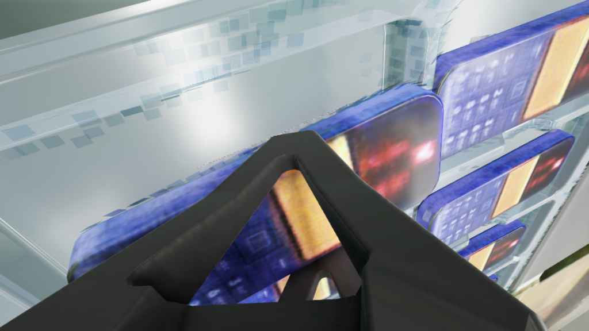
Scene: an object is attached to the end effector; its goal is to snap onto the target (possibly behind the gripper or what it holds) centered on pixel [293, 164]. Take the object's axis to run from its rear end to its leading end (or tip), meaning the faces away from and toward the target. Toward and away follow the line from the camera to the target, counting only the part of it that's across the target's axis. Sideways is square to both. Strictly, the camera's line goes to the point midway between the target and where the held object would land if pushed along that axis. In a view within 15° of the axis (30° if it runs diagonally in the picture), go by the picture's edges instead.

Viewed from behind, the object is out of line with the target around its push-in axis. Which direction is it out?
Counterclockwise

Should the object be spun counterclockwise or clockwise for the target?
Clockwise

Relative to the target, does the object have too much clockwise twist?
No.

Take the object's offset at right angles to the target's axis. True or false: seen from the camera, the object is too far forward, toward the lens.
True

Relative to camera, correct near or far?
Far

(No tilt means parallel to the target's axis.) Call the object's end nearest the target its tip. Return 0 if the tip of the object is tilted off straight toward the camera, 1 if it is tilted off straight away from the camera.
1

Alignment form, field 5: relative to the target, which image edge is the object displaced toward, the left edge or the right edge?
Left edge

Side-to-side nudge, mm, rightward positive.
4.5 mm
